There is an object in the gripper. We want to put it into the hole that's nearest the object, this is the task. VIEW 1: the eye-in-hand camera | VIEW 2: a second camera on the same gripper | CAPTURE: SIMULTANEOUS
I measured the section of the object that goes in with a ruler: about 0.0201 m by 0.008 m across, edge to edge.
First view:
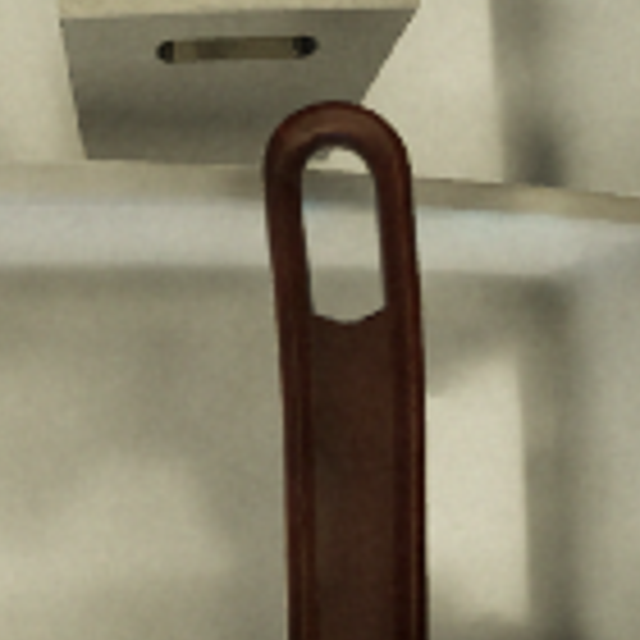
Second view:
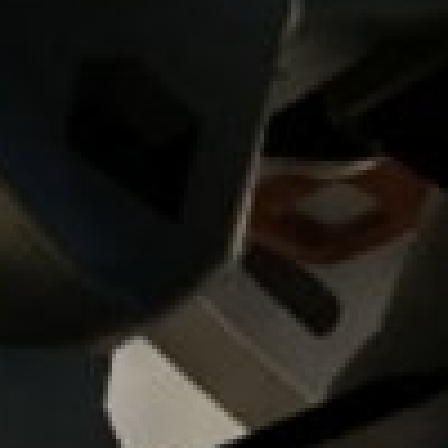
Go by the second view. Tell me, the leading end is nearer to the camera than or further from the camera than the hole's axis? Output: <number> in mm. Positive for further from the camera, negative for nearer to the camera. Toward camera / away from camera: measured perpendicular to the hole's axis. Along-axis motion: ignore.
-6

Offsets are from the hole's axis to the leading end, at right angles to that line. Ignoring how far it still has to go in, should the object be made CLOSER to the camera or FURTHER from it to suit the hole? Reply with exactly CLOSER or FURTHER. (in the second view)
FURTHER

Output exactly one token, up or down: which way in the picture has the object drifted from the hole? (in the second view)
up

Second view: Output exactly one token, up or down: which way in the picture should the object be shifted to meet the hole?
down

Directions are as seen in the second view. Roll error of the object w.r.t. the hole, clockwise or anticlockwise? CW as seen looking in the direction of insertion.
Anticlockwise

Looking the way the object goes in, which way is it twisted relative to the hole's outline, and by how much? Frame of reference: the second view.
Counterclockwise, 8°
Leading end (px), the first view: (330, 102)
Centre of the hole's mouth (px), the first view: (237, 49)
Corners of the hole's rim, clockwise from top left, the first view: (156, 40), (323, 35), (313, 58), (155, 63)
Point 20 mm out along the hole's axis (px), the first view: (248, 192)
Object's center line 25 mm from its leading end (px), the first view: (343, 285)
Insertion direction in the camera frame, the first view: [-0.06, -0.99, -0.09]
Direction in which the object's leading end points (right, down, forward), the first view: [-0.05, -0.99, -0.10]
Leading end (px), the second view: (270, 230)
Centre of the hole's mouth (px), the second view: (293, 286)
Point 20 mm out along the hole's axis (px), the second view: (361, 263)
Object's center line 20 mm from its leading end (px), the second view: (341, 202)
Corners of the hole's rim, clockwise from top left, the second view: (263, 226), (347, 307), (324, 345), (236, 263)
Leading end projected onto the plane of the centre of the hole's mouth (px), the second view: (246, 240)
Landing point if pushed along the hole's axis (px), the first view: (325, 47)
